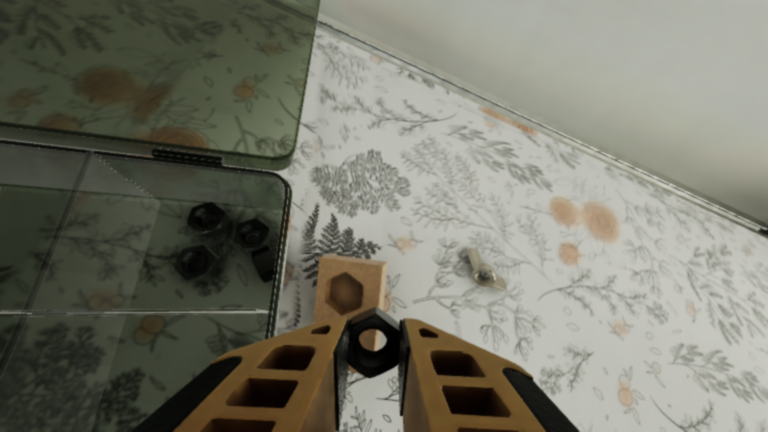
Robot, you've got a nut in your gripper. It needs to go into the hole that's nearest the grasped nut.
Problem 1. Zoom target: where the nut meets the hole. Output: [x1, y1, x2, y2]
[300, 210, 520, 430]
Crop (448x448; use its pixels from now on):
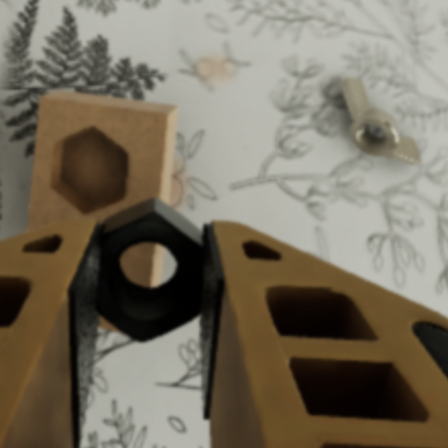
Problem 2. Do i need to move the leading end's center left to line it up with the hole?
yes
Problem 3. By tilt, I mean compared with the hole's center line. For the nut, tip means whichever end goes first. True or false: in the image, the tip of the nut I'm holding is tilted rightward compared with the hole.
False
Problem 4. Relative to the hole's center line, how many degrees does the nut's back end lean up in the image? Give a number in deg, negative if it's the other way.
5
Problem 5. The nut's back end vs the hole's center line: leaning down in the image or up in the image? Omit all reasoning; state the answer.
up
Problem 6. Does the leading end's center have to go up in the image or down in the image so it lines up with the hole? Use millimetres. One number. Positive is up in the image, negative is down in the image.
3.4
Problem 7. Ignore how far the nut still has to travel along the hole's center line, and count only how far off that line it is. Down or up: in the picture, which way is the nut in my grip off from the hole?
down
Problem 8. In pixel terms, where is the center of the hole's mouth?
(89, 170)
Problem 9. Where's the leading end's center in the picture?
(149, 254)
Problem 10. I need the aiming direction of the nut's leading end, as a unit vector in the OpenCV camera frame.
[-0.01, 0.09, 1.00]
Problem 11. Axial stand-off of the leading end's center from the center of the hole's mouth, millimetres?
35.7 mm
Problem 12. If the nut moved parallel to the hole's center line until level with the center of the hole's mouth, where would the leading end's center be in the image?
(183, 190)
